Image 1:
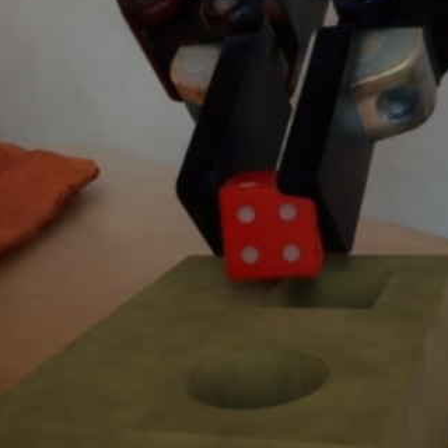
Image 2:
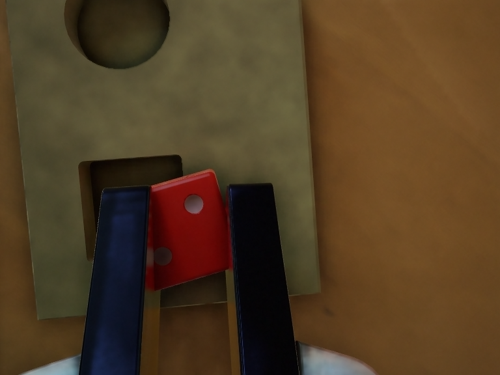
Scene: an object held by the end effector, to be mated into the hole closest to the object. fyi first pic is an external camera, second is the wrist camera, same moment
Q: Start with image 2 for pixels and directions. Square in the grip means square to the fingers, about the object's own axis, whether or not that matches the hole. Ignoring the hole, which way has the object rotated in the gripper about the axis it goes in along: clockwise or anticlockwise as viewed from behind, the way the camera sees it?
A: anticlockwise
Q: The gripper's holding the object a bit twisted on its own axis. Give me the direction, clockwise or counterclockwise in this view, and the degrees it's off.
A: Counterclockwise, 14.8°
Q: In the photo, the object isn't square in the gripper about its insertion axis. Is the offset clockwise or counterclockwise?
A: Counterclockwise
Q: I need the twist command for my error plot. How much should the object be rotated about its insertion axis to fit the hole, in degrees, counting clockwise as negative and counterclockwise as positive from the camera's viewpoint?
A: -11.8°
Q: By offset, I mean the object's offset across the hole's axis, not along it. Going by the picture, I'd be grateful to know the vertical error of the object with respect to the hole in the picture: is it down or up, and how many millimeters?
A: Down, 2 mm
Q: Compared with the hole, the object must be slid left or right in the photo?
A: Left
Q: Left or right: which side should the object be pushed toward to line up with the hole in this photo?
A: left
